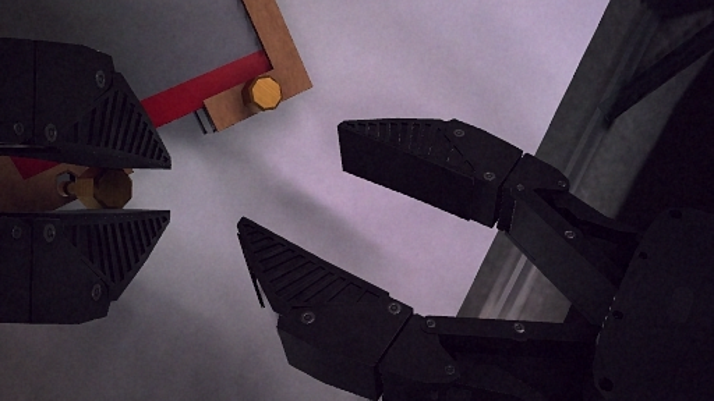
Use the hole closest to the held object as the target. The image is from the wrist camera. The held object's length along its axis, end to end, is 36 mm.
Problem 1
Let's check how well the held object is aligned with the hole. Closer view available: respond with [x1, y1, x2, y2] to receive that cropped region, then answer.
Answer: [0, 140, 140, 280]
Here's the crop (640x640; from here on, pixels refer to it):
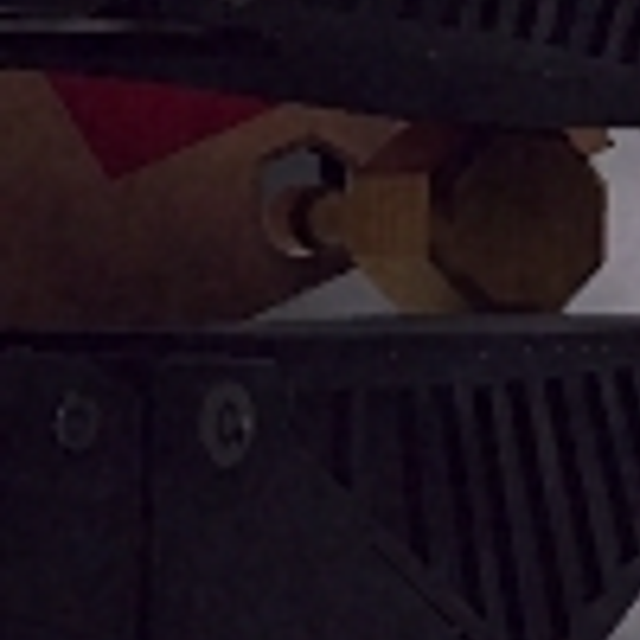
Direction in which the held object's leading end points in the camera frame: [-0.82, -0.01, 0.57]
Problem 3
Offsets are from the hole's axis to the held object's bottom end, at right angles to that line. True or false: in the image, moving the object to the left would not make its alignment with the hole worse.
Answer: False
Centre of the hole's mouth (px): (310, 192)
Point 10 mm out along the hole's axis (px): (317, 194)
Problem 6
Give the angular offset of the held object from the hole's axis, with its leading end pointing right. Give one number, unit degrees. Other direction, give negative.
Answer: -26
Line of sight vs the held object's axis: 28 degrees
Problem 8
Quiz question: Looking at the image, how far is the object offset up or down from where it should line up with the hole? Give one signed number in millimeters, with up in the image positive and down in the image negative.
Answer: -2.2 mm
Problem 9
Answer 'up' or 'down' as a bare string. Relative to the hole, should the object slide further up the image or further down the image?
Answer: up
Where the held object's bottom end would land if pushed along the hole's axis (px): (273, 218)
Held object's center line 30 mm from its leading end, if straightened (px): (295, 233)
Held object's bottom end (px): (276, 220)
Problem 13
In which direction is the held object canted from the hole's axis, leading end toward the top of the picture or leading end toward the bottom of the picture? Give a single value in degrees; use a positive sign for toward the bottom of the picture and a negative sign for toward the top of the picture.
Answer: 1
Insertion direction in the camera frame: [-0.49, -0.05, 0.87]
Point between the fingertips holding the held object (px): (607, 222)
